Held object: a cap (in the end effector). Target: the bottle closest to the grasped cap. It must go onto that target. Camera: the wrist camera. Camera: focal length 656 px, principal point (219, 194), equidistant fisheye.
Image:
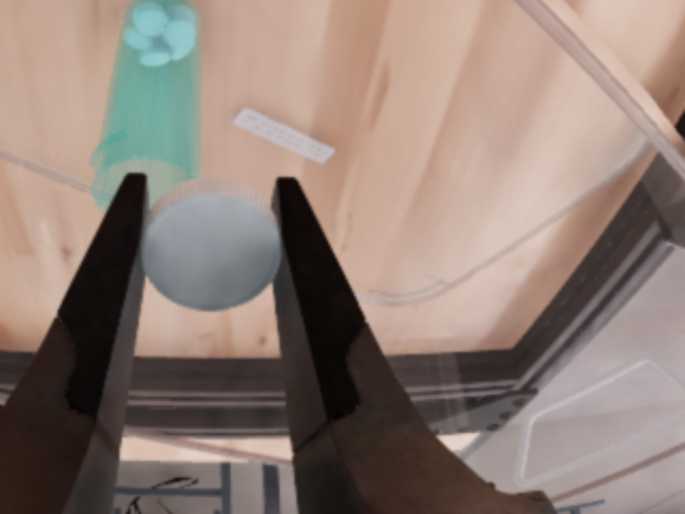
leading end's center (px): (210, 237)
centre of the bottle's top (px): (147, 194)
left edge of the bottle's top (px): (91, 192)
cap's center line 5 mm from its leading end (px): (211, 251)
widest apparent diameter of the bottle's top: 111 px
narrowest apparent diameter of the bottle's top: 72 px
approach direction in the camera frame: [-0.01, -0.76, 0.65]
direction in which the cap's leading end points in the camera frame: [-0.02, -0.45, 0.89]
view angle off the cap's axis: 31 deg
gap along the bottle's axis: 11 mm
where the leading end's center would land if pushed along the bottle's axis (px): (210, 193)
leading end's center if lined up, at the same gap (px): (143, 238)
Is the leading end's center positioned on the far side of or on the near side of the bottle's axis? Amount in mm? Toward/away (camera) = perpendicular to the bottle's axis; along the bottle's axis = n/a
1 mm to the near side
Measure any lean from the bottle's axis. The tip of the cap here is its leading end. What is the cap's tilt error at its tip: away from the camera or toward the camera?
The tip is off by 23° away from the camera.
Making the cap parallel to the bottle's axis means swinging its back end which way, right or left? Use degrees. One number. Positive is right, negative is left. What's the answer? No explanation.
+1
